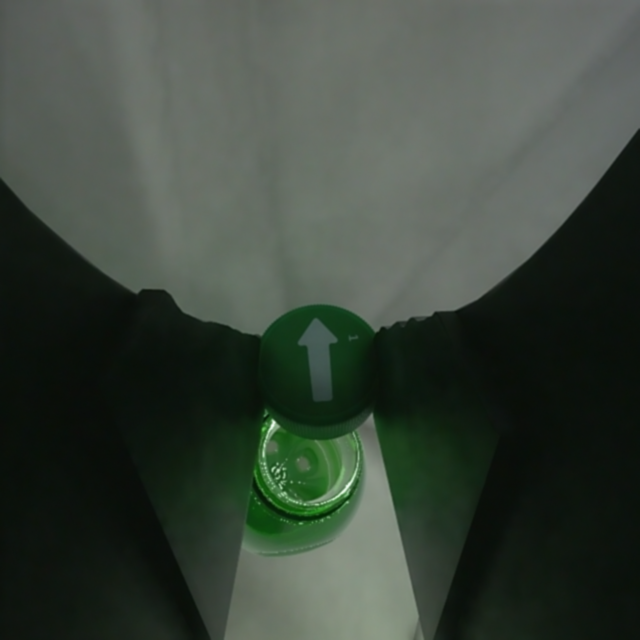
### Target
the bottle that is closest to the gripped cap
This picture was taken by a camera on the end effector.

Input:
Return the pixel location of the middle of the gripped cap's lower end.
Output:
(320, 379)

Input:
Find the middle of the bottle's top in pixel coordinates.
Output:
(311, 452)

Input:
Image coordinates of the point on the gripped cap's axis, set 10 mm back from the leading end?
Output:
(319, 363)

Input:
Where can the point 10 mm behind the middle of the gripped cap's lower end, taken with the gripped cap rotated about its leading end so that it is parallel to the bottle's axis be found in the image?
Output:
(326, 368)

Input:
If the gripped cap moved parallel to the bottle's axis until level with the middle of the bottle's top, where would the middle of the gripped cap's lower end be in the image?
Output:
(317, 383)

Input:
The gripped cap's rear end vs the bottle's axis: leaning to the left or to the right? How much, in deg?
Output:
9 degrees left

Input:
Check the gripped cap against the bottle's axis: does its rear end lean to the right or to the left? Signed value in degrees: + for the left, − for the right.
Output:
9

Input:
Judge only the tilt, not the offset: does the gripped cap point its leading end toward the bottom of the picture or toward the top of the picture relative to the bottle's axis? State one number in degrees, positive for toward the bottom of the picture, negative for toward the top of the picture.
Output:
6

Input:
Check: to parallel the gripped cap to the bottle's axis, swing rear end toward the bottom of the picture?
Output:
Yes

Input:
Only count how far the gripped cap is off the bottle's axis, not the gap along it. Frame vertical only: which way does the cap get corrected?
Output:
Toward the bottom

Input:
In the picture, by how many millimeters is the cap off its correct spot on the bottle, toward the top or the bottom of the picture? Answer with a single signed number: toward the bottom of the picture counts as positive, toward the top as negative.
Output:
-17 mm

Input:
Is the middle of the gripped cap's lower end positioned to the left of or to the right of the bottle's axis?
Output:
Right

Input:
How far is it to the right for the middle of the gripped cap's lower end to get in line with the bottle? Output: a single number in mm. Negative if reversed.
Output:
-1
